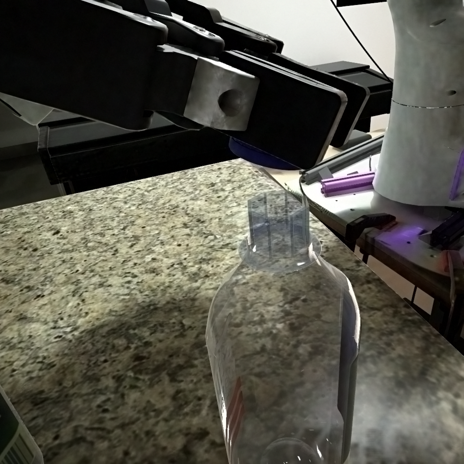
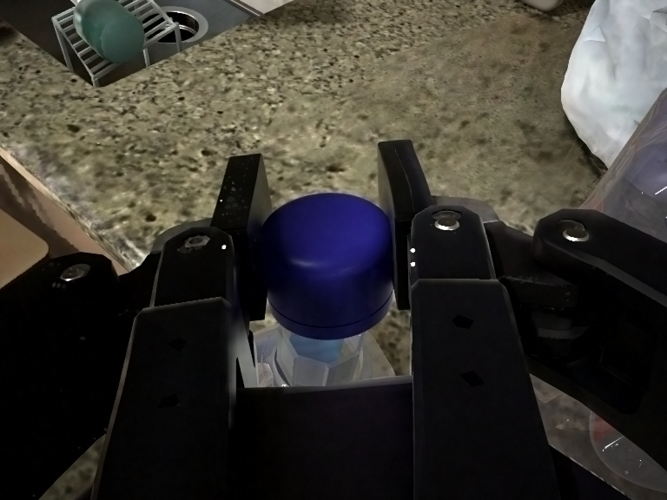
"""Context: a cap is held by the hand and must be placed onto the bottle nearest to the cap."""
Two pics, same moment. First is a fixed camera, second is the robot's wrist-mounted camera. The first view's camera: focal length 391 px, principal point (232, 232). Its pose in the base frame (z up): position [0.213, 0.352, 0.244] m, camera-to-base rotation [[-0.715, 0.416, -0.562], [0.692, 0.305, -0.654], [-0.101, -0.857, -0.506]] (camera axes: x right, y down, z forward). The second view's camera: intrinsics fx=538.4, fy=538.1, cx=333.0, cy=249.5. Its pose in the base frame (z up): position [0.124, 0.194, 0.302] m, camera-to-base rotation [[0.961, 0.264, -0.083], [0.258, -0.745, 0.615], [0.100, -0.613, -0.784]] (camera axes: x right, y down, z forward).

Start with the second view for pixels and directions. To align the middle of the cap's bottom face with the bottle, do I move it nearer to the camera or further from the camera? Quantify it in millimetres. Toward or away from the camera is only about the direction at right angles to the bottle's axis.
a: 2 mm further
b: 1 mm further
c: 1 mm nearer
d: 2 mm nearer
a
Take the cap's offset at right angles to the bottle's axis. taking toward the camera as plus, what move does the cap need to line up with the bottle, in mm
-2 mm
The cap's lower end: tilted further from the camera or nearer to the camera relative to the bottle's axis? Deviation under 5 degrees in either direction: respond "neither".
Nearer
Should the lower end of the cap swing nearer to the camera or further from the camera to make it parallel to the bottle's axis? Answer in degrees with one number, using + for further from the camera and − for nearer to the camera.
13
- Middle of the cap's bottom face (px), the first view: (269, 153)
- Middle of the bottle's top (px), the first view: (277, 203)
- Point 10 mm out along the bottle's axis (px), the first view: (276, 178)
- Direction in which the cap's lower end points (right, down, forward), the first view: [-0.19, 0.85, 0.49]
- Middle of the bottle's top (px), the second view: (323, 327)
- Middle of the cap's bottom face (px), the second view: (330, 294)
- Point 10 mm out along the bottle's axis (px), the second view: (326, 307)
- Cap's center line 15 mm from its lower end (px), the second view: (326, 243)
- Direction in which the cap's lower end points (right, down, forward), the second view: [0.06, 0.79, 0.61]
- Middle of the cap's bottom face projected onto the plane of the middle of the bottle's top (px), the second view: (323, 334)
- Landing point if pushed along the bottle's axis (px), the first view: (272, 202)
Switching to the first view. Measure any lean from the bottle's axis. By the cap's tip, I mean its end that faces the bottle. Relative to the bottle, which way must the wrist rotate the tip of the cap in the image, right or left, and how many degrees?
Right, 17 degrees
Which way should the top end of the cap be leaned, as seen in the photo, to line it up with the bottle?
Left
